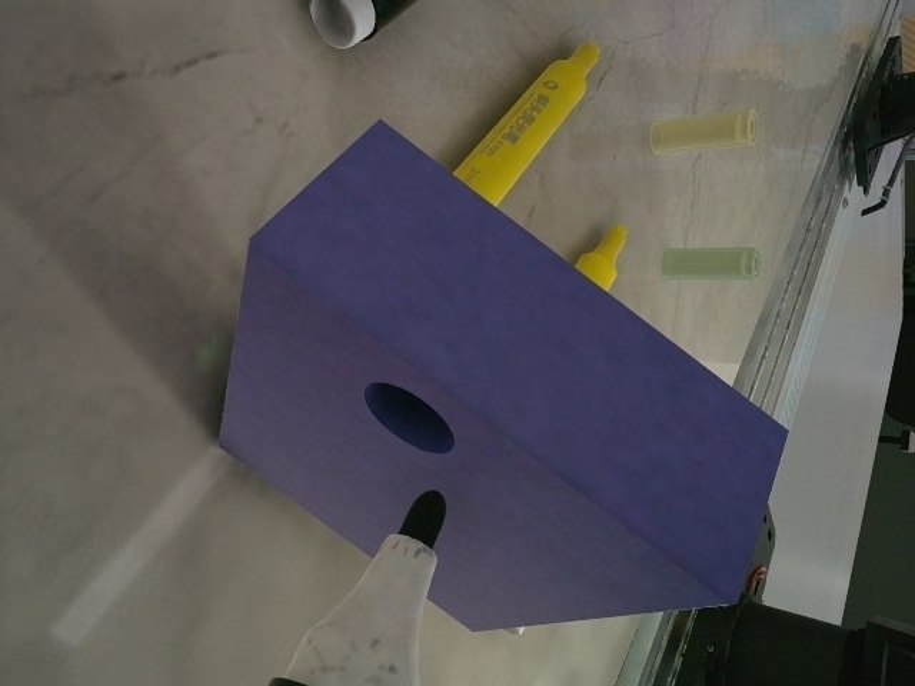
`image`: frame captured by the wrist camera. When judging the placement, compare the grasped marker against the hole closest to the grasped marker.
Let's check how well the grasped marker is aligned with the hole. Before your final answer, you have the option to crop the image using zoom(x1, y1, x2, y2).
zoom(190, 246, 630, 686)
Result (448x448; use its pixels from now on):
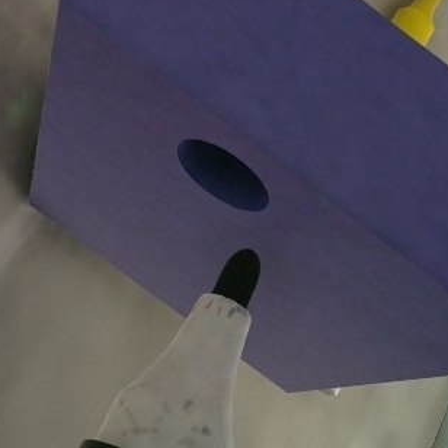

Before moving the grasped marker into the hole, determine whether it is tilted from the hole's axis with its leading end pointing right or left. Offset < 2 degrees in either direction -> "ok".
left

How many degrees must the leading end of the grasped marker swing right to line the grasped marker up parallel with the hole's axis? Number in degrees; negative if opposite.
7.4

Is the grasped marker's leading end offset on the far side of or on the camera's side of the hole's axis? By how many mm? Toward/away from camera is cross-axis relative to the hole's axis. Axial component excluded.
2.9 mm to the far side

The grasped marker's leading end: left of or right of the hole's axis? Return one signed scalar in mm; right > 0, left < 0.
8.0

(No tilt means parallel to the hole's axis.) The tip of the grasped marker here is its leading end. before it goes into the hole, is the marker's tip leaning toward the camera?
no

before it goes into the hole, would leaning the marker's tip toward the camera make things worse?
no

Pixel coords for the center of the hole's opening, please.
(222, 176)

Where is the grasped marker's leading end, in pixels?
(251, 250)

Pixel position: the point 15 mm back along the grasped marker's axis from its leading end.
(199, 368)

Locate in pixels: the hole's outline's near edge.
(233, 155)

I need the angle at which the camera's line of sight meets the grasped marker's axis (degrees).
65.6

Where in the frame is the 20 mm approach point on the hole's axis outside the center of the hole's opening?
(122, 316)

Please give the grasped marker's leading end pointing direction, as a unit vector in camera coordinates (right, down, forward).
[0.36, -0.72, 0.59]

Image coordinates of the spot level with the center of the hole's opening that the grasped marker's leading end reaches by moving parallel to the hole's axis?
(270, 220)
